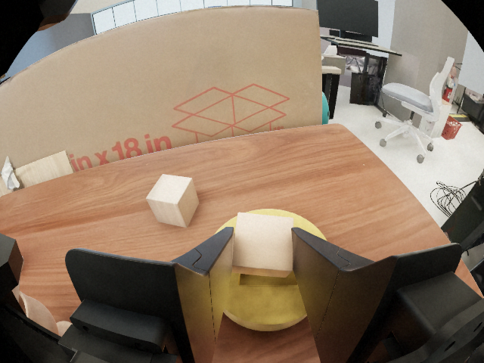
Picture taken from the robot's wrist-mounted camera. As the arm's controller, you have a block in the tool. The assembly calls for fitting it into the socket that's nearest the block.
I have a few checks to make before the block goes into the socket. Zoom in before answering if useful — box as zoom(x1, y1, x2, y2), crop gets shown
zoom(190, 200, 330, 340)
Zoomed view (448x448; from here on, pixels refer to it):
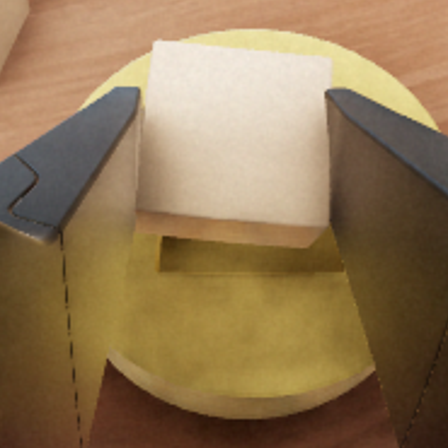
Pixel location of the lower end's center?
(228, 162)
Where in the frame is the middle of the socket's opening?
(255, 188)
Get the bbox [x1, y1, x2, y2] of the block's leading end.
[131, 78, 315, 249]
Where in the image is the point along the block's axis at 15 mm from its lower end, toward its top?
(237, 131)
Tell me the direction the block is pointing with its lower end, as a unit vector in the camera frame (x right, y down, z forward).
[-0.01, 0.59, 0.81]
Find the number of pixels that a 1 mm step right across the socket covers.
5.6
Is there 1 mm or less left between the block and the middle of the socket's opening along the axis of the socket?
no
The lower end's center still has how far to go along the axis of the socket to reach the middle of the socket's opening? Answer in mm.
8.9 mm
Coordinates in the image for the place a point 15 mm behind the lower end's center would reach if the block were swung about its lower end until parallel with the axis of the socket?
(230, 115)
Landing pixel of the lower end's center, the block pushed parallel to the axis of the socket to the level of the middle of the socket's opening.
(227, 185)
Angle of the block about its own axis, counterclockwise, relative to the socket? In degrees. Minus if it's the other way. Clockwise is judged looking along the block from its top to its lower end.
-4
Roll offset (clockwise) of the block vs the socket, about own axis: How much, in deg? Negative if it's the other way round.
+4
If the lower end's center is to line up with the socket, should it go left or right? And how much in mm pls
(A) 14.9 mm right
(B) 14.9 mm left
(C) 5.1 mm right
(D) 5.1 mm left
C
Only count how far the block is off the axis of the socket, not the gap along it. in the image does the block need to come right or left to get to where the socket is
right
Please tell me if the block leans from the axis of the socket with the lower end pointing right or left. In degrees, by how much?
left, 5°
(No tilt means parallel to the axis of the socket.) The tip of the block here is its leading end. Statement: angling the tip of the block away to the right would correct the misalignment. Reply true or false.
true
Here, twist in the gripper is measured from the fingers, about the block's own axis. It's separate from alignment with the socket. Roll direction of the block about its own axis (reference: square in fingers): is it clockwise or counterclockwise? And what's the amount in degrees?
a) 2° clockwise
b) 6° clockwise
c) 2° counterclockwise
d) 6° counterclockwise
b
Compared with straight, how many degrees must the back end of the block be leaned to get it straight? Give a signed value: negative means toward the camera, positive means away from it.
+10°
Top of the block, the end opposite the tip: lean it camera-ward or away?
Away
